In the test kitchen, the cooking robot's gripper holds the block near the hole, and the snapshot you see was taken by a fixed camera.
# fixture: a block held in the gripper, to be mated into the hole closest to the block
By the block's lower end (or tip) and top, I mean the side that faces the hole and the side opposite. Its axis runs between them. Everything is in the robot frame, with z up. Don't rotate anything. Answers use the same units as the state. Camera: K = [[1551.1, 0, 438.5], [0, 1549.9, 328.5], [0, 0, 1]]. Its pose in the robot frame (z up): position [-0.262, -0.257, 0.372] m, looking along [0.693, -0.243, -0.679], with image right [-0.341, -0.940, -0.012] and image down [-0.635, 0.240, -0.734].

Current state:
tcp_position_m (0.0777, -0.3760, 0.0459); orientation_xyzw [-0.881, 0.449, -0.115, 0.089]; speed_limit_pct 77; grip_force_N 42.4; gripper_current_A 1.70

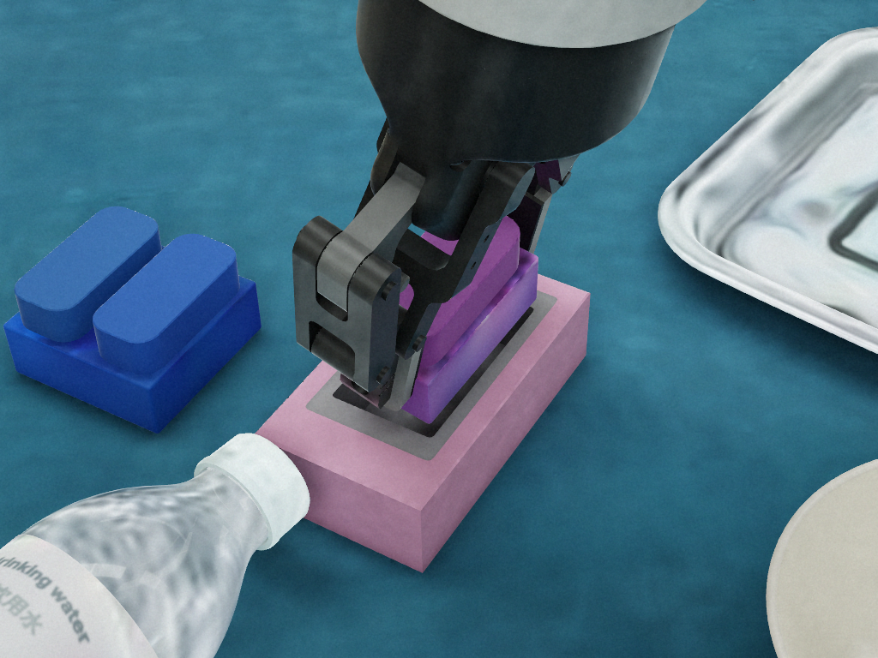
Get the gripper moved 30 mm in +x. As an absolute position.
(0.1077, -0.3760, 0.0459)

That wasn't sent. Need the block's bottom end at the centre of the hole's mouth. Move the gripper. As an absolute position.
(0.0783, -0.3730, 0.0411)
